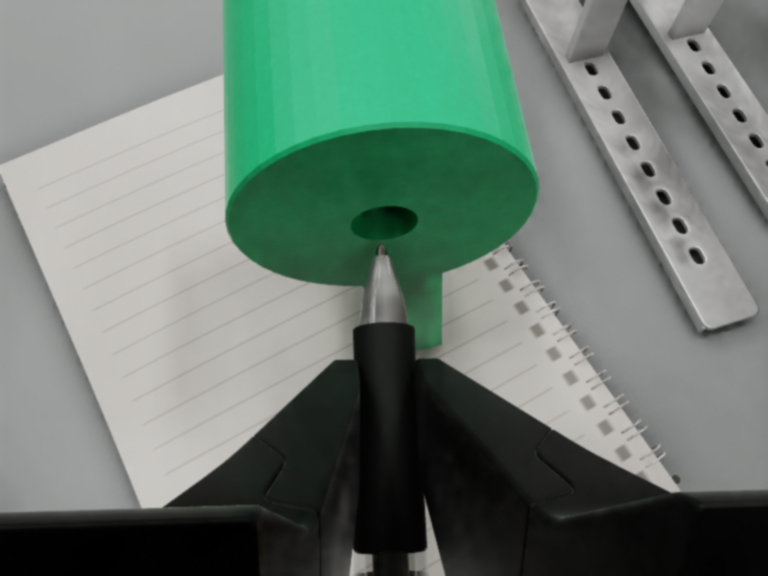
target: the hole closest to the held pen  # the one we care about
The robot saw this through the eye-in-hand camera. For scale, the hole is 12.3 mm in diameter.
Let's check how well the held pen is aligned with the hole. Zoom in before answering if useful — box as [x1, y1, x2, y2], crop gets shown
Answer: [200, 170, 530, 500]
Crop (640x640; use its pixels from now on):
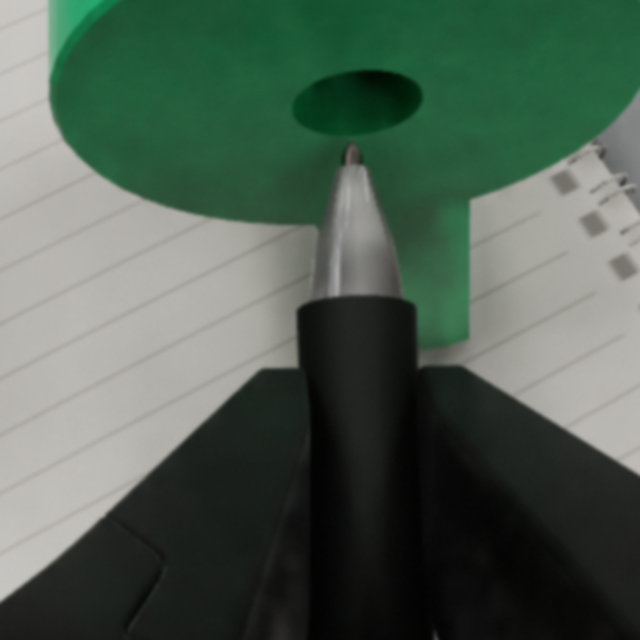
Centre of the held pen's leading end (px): (351, 142)
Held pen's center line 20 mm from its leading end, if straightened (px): (375, 338)
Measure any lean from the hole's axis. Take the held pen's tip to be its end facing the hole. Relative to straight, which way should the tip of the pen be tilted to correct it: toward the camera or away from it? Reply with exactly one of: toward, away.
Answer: away
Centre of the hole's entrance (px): (357, 104)
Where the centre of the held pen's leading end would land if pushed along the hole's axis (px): (350, 132)
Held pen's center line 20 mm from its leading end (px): (357, 344)
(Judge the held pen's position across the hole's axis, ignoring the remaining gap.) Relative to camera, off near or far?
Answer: Far
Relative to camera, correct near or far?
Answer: Near
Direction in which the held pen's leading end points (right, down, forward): [-0.03, -0.95, 0.31]
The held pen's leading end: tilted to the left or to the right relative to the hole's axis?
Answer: Right
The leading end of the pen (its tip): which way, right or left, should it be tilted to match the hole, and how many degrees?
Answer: Left, 5°
